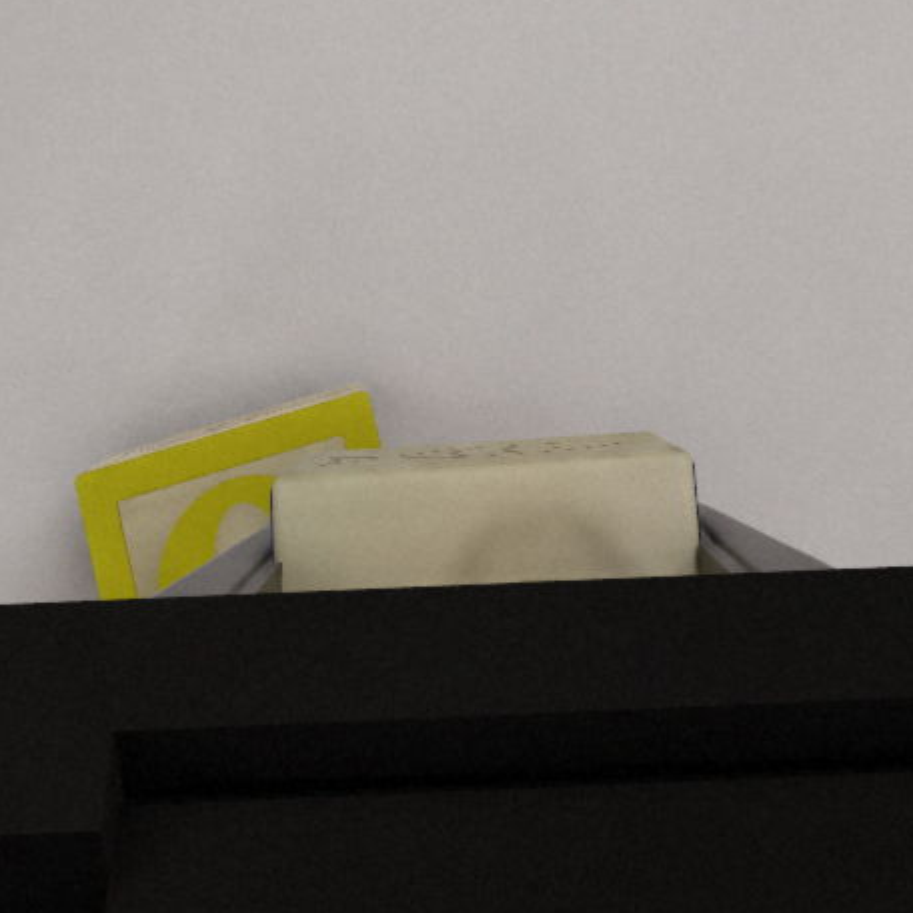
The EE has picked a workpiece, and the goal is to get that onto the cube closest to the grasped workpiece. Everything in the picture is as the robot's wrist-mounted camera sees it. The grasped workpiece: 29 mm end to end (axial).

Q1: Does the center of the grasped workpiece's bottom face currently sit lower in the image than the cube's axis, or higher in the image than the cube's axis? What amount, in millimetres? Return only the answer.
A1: 0.6 mm higher
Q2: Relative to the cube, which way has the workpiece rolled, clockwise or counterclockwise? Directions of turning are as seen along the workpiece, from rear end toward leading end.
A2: clockwise
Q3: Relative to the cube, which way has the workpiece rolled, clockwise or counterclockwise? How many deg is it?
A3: 12° clockwise
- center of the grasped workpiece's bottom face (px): (490, 633)
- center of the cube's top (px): (258, 587)
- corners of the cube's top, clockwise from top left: (71, 475), (368, 387), (447, 701), (141, 799)
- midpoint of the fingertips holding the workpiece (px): (474, 561)
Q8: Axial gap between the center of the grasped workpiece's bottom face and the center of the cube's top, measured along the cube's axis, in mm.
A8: Hard to tell from nearly end-on: roughly 28 to 50 mm. A side view would settle it.
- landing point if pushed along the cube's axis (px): (463, 579)
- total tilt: 4°
